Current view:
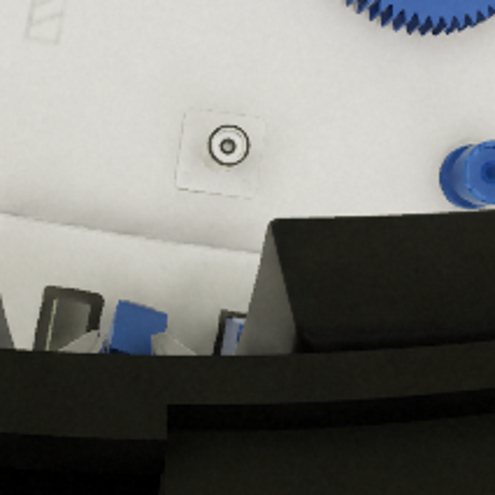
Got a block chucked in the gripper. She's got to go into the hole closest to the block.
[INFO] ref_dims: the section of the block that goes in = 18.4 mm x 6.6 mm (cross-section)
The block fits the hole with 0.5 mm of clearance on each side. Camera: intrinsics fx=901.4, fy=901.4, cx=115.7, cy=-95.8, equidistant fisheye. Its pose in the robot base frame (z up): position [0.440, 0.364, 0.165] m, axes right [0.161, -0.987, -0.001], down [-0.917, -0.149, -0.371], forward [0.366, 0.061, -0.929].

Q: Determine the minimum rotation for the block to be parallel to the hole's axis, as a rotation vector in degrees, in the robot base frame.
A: [-1, 7, 0]
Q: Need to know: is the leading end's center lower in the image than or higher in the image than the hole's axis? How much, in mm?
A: Higher, 1 mm
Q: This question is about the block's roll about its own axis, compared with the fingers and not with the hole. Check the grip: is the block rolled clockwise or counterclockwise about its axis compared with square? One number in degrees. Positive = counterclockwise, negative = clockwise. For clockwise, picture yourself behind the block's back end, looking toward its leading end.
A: -16
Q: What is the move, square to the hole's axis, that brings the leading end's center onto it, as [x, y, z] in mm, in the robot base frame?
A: [-2.5, 11.9, 0.0]
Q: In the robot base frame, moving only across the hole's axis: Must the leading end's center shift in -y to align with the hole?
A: No
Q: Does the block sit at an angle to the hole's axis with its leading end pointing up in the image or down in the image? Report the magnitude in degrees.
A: Up, 7°
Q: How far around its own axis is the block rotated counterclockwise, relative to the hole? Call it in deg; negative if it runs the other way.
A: -8
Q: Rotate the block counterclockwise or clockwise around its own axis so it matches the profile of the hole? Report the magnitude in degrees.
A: Counterclockwise, 8°
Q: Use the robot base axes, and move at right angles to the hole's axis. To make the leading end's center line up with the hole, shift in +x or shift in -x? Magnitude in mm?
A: -x, 3 mm
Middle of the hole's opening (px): [64, 347]
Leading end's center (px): [125, 345]
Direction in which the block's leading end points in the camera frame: [0.01, 0.25, 0.97]
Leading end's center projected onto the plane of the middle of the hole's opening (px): [125, 345]
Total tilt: 7°
